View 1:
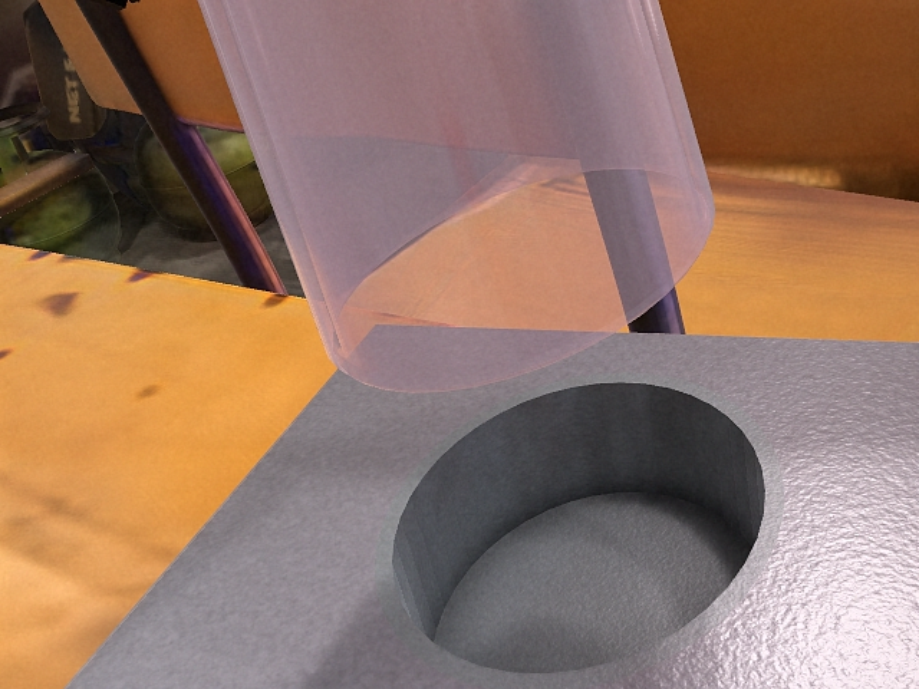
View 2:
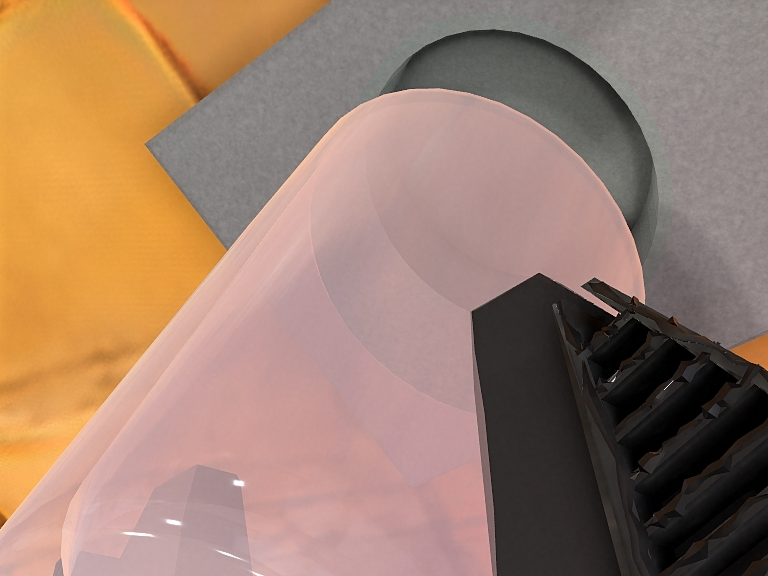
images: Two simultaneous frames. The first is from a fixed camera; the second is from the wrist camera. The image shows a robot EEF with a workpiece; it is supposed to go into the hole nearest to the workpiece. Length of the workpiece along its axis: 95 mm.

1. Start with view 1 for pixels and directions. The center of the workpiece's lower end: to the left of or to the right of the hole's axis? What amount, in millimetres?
1.0 mm left

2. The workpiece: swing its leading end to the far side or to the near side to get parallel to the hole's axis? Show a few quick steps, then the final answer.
Leading end at (518, 266)
30 mm back along its center line: (457, 68)
If it were straight, that would be at (475, 65)
The difference has a component of 2.5 px to the far side
At about 2.12 px/mm, that's 2.5 / 2.12 = 1.2 mm
Its rear end leans asin(1.2 / 30) = 2° that way, so its leading end points to the near side
=> far side

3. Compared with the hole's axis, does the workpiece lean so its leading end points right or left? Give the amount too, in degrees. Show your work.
Leading end at (518, 266)
30 mm back along its center line: (457, 68)
If it were straight, that would be at (475, 65)
The difference has a component of 17.9 px left
At about 7.64 px/mm, that's 17.9 / 7.64 = 2.3 mm
Its rear end leans asin(2.3 / 30) = 4° that way, so its leading end points right
=> 4 deg right

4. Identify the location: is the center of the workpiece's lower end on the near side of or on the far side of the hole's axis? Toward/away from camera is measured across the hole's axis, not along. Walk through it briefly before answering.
View 1: leading end at (518, 266), hole at (575, 504)
View 2: leading end at (465, 268), hole at (508, 188)
Let g be the gap along the axis, d the offset away from view 1's camera, and s the offset to the right in view 1
s ≈ -1.0 mm
In view 1 it looks 34.9 mm out along the axis: 0.77 g + 0.64 d = 34.9
In view 2 it looks -3.1 mm across the axis (right is positive): -0.96 d + 0.27 s = -3.1
Solving: g = 42.9 mm, d = 2.9 mm
=> far side
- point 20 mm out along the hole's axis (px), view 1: (554, 405)
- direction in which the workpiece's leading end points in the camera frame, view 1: [0.29, 0.84, 0.46]
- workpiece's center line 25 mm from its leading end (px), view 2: (430, 344)
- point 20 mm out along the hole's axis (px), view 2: (498, 223)
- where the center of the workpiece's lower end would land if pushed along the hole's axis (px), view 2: (494, 185)
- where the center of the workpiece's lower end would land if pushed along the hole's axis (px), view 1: (567, 494)
